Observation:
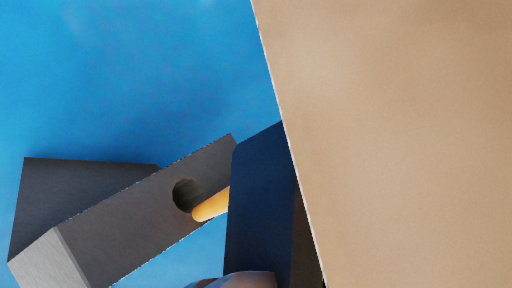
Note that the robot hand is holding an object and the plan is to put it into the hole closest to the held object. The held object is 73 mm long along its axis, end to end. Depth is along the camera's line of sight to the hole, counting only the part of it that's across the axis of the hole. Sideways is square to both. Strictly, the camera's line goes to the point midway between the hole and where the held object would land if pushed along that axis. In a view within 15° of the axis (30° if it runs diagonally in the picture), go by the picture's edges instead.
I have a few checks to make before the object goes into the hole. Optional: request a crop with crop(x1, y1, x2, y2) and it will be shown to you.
crop(110, 148, 250, 288)
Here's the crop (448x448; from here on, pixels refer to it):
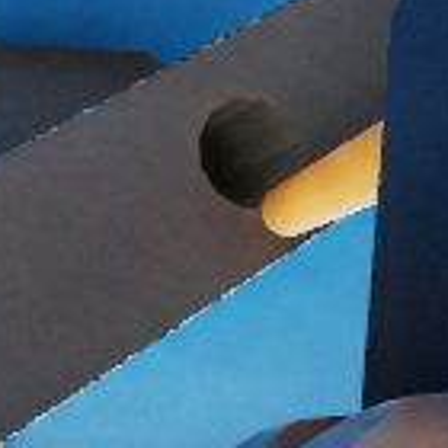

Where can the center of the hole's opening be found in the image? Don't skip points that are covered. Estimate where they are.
(251, 152)

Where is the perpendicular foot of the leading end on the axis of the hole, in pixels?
(256, 150)

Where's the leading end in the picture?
(280, 213)

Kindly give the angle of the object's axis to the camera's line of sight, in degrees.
34 deg

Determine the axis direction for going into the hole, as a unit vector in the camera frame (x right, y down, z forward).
[-0.55, 0.32, 0.77]

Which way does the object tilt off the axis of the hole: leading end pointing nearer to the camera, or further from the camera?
Nearer

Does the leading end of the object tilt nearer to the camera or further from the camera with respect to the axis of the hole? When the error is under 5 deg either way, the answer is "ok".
ok

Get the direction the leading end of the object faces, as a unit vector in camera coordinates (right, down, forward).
[-0.58, 0.35, 0.73]

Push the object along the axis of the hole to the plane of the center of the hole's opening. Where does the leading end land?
(275, 215)

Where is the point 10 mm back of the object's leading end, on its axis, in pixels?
(350, 178)

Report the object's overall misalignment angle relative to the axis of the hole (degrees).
4 deg
